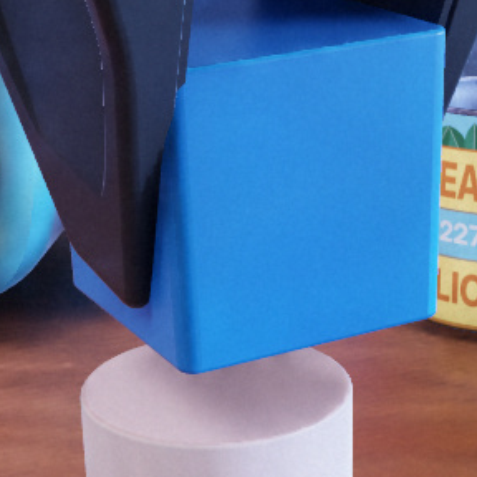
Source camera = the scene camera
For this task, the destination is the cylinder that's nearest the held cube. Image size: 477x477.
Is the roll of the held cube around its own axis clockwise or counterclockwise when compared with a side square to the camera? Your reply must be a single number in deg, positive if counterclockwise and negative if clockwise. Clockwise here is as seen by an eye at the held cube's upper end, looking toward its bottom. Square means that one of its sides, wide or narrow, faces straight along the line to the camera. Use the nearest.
27.4

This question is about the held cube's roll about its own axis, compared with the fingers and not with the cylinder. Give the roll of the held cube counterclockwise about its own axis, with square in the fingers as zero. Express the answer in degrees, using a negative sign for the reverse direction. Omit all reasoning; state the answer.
-8.6

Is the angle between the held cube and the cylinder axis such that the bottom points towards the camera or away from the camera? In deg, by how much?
0.8° away

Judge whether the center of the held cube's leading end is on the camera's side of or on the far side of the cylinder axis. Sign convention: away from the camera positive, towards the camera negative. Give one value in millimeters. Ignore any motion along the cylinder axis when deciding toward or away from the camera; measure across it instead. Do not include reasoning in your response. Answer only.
3

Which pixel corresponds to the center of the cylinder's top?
[215, 384]

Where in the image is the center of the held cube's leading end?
[249, 299]

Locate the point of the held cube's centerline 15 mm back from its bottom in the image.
[245, 161]

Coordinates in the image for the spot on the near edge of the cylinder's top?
[215, 445]

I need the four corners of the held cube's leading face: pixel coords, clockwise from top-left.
[69, 284], [301, 235], [444, 316], [184, 379]

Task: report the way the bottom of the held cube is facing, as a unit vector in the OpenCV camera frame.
[0.05, 0.91, 0.41]

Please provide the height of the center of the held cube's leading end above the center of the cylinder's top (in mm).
8

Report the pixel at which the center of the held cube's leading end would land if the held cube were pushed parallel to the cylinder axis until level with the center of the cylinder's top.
[251, 370]

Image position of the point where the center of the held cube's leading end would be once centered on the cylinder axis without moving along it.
[212, 312]
